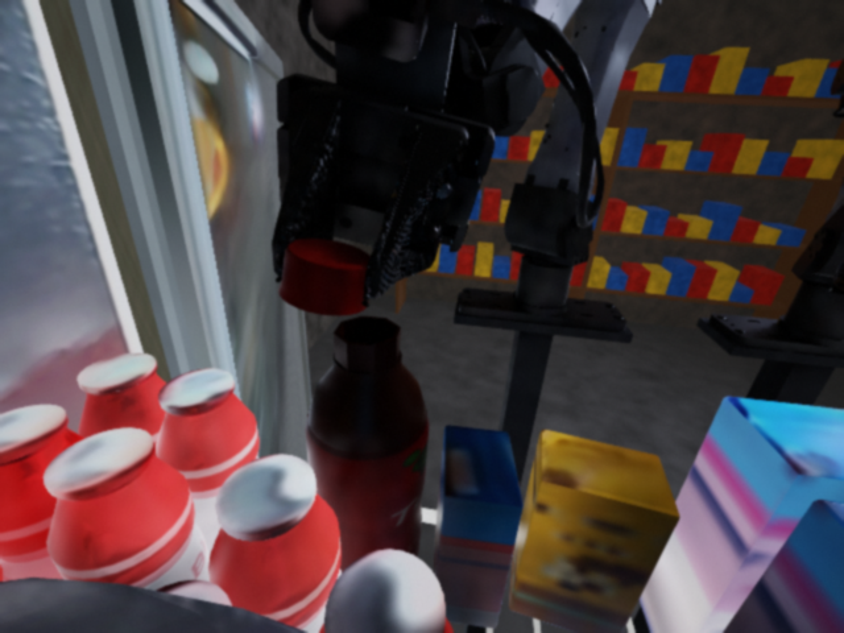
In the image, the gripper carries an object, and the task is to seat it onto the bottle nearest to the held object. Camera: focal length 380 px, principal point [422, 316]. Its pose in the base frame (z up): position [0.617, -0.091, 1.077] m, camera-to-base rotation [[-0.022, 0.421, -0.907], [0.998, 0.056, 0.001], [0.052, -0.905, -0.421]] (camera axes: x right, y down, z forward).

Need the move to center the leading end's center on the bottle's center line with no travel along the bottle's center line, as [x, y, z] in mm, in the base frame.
[-1.1, 14.8, 0.0]

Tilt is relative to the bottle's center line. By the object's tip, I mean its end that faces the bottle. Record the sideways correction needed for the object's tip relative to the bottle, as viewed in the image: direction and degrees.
Right, 10.5°

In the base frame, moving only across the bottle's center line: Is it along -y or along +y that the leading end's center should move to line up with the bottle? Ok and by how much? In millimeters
+y, 14.8 mm

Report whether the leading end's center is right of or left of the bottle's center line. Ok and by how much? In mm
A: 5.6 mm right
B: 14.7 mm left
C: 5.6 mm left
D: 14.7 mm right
B

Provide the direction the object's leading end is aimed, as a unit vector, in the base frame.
[0.00, -0.19, -0.98]

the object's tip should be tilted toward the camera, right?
yes

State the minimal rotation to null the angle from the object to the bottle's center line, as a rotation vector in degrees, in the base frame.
[11, 0, 0]
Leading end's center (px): [325, 295]
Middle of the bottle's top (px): [367, 330]
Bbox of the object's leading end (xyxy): [278, 277, 368, 315]
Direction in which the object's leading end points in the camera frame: [-0.24, 0.88, 0.41]
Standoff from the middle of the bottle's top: 13.5 mm
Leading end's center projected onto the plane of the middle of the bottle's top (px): [327, 329]
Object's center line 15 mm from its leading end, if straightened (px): [322, 253]
